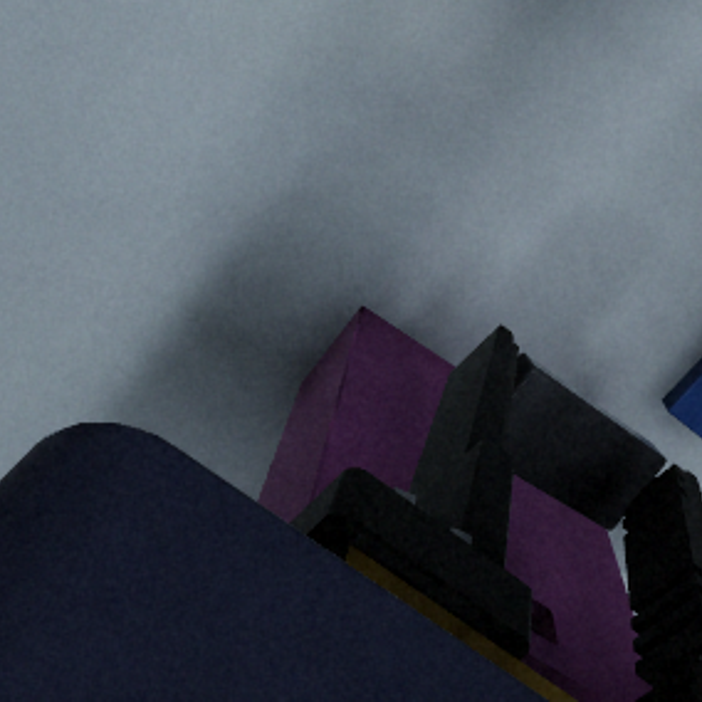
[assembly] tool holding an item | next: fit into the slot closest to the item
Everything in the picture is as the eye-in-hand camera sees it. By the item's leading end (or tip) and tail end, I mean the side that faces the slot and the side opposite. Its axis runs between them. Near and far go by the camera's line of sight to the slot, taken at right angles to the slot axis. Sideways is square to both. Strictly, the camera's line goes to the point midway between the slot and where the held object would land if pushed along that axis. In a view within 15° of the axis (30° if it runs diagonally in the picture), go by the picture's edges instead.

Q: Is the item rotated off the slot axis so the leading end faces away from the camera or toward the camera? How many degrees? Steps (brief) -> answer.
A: Leading end at [537, 483]
10 mm back along its center line: [569, 444]
If it were straight, that would be at [568, 447]
The difference has a component of 2.7 px away from the camera
At about 1.72 px/mm, that's 2.7 / 1.72 = 1.6 mm
Its tail end leans asin(1.6 / 10) = 9° that way, so its leading end points toward the camera
=> Toward, 9°

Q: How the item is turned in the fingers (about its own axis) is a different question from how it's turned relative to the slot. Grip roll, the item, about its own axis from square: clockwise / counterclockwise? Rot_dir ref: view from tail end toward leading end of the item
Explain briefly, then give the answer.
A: Across its leading end, its midline runs from [462, 437] to [604, 523]
Square in the fingers, that would run from [456, 422] to [615, 541]
So it's rolled about 15° counterclockwise
=> Counterclockwise

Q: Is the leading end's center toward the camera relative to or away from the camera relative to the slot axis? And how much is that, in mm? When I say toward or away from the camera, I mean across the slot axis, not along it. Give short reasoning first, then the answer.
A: Leading end at [537, 483], slot at [462, 573]
Gap along the axis ≈ 16.2 mm
Pushed straight in, it lands at [489, 540]
Its miss has a component of 41.6 px away from the camera
Scale that way ≈ 2.75 px/mm
Offset = 41.6 / 2.75 = 15.1 mm
=> Away, 15.1 mm

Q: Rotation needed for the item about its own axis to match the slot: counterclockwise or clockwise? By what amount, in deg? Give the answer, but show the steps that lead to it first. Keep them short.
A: Across its leading end, its midline runs from [462, 437] to [604, 523]
Matched to the slot, that would run from [457, 424] to [614, 539]
So it's rolled about 13° counterclockwise
=> Clockwise, 13°
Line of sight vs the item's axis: 76°
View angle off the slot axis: 59°
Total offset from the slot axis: 15.1 mm
